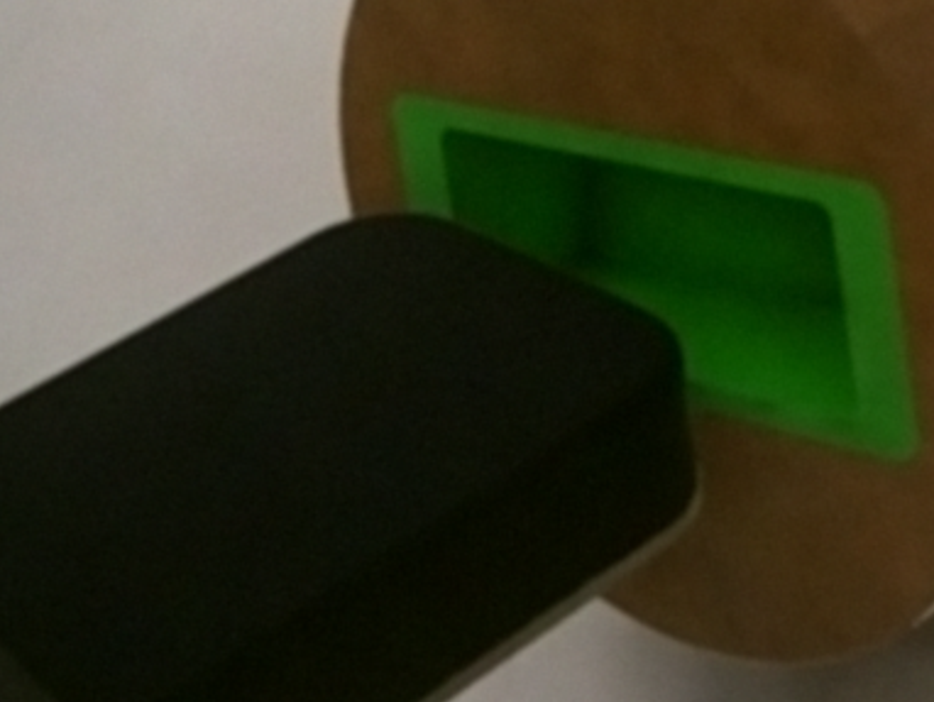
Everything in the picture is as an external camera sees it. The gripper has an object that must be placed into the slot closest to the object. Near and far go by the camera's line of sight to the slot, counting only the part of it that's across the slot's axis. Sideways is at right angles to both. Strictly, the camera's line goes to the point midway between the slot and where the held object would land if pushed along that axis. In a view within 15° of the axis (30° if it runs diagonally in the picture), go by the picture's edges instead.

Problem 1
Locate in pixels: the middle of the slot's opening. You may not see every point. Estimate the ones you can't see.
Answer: x=638, y=267
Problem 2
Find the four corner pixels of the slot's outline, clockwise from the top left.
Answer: x=435, y=124, x=832, y=204, x=860, y=424, x=469, y=322
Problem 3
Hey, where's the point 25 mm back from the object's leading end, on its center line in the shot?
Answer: x=377, y=448
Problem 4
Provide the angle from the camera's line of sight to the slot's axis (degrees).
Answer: 50.2°
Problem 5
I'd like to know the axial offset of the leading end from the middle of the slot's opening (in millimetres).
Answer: 8.6 mm
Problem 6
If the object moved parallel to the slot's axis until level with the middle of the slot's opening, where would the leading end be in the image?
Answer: x=622, y=300
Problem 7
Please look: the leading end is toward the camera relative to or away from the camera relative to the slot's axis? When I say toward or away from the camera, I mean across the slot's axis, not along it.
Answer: Away
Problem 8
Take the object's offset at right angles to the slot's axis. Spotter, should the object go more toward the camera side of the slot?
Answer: Yes
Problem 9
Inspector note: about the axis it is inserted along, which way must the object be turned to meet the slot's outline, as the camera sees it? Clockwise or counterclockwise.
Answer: counterclockwise
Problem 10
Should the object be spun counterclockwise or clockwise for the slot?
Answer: Counterclockwise
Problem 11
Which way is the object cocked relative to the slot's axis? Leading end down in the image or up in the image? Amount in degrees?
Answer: Up, 1.5°
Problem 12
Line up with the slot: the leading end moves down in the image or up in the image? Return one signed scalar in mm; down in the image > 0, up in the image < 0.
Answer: -2.1
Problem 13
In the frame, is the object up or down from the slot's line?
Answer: It's down from the line in the frame.
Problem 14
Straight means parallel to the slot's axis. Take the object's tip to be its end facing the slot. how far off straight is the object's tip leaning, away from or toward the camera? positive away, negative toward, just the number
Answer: -5.9°
